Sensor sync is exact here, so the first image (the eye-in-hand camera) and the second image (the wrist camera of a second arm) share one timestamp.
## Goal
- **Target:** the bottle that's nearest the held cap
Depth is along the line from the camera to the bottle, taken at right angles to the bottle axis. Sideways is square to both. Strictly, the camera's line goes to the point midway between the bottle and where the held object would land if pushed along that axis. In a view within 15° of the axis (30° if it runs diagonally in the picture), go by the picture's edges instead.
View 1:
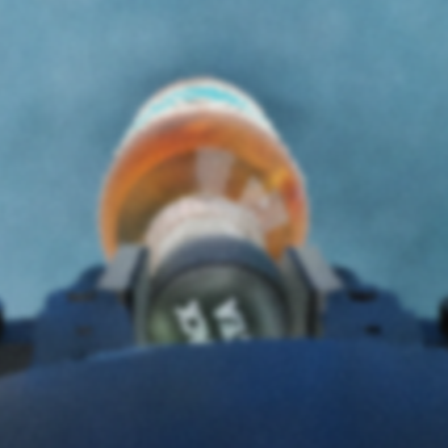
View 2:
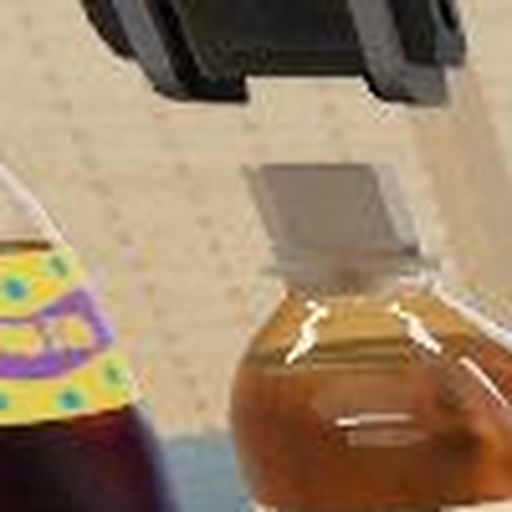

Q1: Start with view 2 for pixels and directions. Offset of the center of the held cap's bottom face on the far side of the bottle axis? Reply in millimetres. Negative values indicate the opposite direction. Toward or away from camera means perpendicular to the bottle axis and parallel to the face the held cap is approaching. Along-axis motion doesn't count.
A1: +0.1
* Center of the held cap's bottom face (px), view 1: [217, 298]
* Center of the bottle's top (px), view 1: [205, 279]
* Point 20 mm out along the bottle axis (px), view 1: [207, 312]
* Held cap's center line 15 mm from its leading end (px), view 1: [218, 327]
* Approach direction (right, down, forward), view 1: [-0.03, -0.21, 0.98]
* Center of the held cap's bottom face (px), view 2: [300, 76]
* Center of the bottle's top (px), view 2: [317, 164]
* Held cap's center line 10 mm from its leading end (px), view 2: [275, 12]
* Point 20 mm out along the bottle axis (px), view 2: [271, 41]
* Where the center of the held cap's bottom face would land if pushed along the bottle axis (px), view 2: [333, 164]
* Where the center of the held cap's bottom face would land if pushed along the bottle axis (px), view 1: [215, 275]
